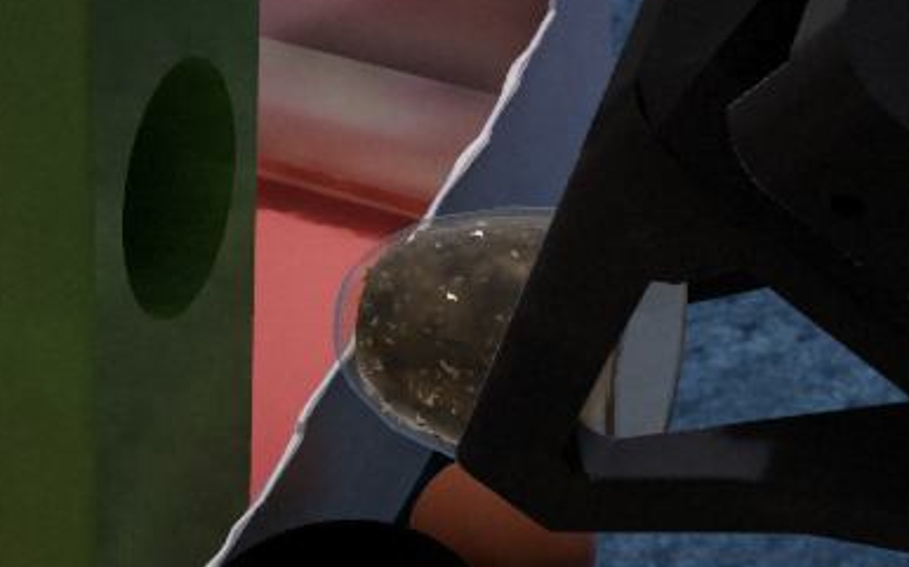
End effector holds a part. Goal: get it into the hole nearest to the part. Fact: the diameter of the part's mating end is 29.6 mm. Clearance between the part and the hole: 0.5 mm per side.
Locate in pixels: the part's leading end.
(352, 315)
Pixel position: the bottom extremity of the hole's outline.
(160, 321)
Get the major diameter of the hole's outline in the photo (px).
266 px
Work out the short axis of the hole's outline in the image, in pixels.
106 px
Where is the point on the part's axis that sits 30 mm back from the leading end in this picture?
(610, 353)
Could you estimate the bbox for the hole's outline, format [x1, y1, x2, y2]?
[122, 56, 235, 319]
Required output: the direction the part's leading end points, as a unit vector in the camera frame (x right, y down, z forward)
[-0.93, -0.13, 0.35]
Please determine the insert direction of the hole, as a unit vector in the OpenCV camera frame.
[-0.93, -0.14, 0.34]
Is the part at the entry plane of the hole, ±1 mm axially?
No
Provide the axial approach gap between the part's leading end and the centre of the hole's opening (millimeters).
22.7 mm
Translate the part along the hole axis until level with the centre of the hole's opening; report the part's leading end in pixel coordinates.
(168, 285)
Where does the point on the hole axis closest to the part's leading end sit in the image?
(366, 216)
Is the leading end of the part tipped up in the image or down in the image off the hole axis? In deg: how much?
Down, 1°
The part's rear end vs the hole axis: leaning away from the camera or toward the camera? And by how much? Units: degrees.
Toward, 1°
